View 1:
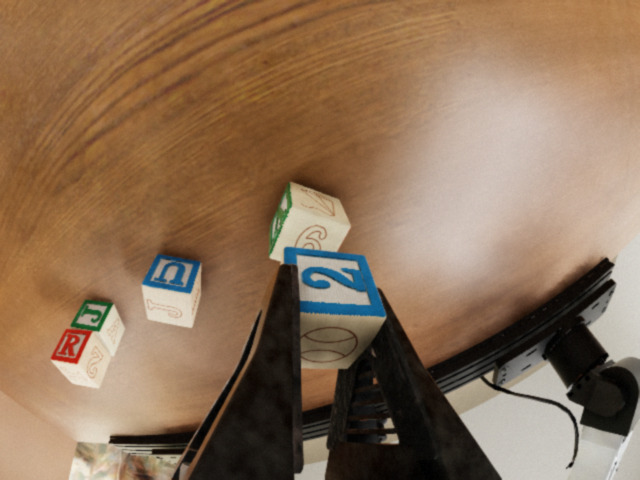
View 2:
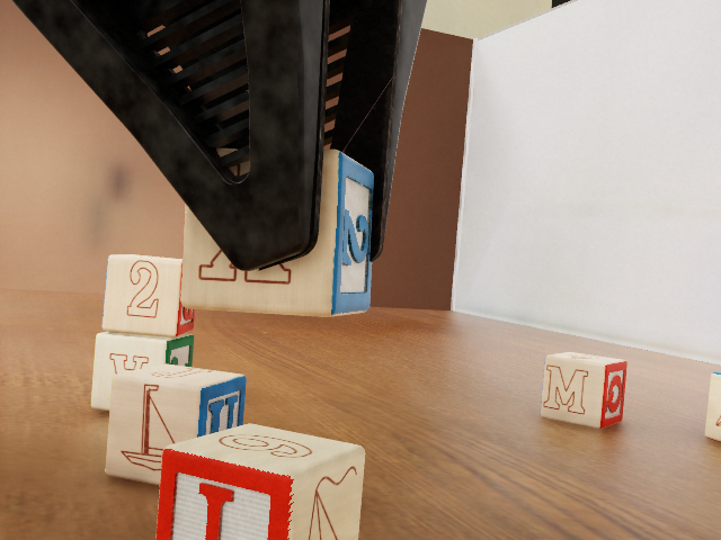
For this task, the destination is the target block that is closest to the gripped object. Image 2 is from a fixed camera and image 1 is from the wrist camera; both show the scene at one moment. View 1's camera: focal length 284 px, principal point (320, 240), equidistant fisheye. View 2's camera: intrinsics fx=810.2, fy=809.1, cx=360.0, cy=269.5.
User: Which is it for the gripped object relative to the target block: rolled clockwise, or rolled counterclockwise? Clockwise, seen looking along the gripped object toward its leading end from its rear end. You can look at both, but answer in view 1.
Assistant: Counterclockwise
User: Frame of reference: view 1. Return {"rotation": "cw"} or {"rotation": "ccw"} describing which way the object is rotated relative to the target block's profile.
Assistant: {"rotation": "ccw"}
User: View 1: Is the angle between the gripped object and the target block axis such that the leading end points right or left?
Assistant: Right
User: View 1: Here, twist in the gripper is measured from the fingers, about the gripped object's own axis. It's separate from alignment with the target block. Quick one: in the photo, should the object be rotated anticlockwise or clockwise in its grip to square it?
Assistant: It should be rotated clockwise in its grip.
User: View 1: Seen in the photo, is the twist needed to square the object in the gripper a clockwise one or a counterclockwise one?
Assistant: It's a clockwise twist.
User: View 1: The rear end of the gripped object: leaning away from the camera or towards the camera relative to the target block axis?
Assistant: Away
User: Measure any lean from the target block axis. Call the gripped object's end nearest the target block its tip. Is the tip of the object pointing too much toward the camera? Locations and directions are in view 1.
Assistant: Yes
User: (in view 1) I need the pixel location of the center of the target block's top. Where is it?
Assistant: (309, 242)
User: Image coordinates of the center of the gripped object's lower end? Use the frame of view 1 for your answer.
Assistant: (317, 280)
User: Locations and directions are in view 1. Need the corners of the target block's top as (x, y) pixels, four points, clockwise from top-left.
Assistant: (291, 204), (352, 226), (325, 275), (267, 259)
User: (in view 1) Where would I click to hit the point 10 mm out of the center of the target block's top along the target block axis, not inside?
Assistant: (311, 255)
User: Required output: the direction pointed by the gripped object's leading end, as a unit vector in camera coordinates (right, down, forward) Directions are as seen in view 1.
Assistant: [-0.10, -0.56, 0.82]
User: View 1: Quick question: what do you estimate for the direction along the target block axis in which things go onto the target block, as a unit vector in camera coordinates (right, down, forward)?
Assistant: [-0.13, -0.53, 0.84]
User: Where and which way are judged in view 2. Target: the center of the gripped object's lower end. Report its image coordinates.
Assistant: (280, 310)
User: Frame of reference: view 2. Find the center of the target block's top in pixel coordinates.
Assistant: (268, 445)
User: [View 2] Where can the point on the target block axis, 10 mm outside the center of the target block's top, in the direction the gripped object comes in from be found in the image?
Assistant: (272, 395)
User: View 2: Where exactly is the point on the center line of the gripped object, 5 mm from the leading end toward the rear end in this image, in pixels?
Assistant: (281, 285)
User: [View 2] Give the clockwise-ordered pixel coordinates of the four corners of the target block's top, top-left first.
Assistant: (159, 445), (248, 421), (368, 445), (293, 475)
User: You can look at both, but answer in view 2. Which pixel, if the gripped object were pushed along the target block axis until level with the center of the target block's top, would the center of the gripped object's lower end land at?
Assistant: (269, 445)
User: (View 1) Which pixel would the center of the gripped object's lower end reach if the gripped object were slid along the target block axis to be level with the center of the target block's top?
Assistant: (310, 242)
